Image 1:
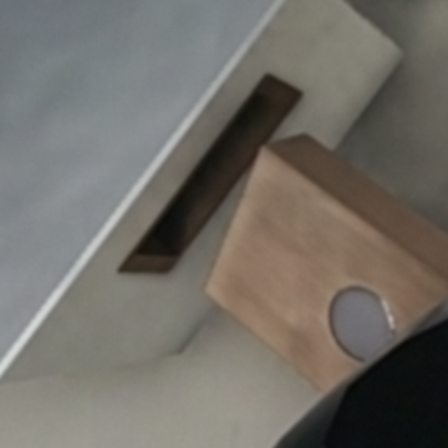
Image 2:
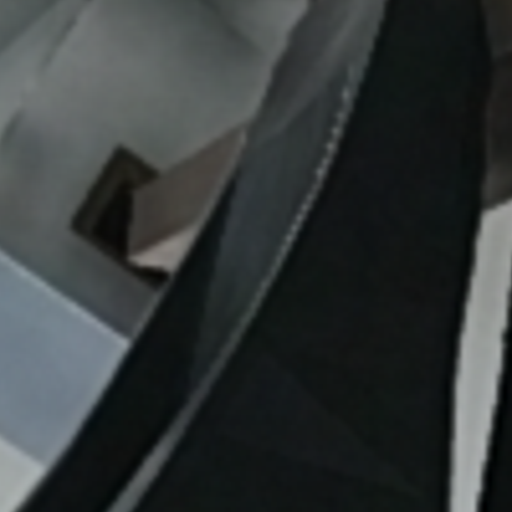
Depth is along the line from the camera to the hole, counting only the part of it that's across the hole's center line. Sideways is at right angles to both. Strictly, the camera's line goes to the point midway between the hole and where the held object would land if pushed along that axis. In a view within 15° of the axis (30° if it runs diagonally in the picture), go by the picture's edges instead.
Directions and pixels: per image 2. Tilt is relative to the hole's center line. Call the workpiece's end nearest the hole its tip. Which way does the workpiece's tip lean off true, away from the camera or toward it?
Away
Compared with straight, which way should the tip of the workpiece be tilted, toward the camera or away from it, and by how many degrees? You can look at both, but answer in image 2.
Toward the camera, 5°
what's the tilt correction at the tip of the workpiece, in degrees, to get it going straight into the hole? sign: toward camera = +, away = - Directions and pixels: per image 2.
+5°
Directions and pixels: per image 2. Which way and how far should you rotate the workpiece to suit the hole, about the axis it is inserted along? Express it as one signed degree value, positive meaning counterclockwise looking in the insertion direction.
-25°
